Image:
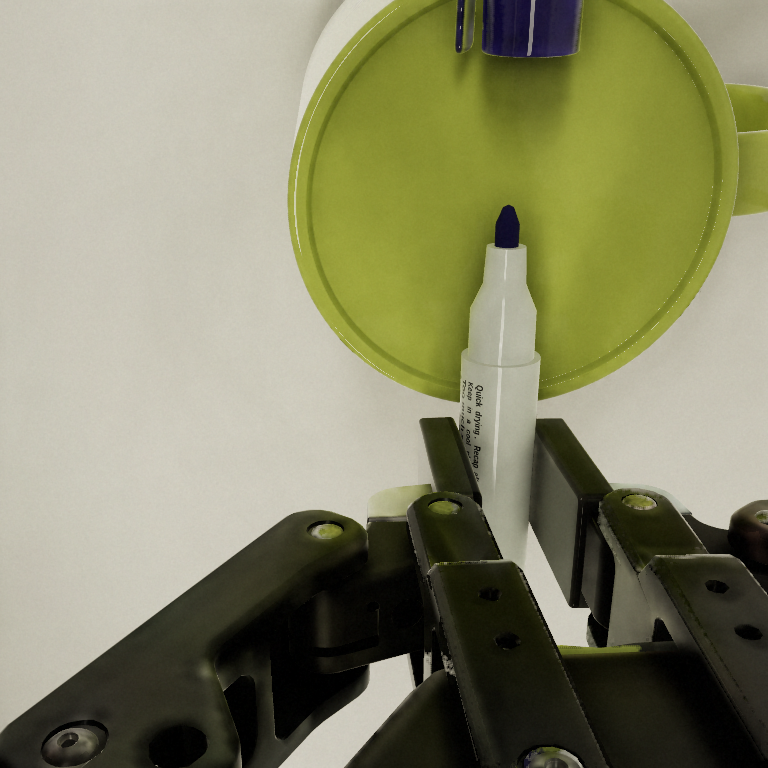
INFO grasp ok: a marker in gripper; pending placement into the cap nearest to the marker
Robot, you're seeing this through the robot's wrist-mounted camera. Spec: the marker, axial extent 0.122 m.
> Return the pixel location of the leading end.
(508, 204)
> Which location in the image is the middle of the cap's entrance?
(530, 51)
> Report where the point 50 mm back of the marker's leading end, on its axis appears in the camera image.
(495, 457)
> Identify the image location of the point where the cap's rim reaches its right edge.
(572, 51)
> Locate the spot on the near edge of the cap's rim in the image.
(530, 57)
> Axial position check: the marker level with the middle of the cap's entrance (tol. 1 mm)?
no
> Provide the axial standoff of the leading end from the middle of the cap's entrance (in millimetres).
26.1 mm
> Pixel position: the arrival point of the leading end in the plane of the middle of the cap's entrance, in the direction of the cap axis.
(517, 49)
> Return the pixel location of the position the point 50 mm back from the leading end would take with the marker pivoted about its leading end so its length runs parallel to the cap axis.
(495, 440)
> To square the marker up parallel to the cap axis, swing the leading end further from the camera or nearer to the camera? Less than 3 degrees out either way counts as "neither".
nearer
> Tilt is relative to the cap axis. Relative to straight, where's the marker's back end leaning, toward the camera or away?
It's leaning toward the camera.
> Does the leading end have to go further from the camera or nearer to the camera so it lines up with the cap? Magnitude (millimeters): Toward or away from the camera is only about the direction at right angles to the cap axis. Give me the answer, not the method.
nearer, 3.9 mm
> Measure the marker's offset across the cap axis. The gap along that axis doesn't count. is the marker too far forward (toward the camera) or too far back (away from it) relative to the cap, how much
too far back, 3.9 mm
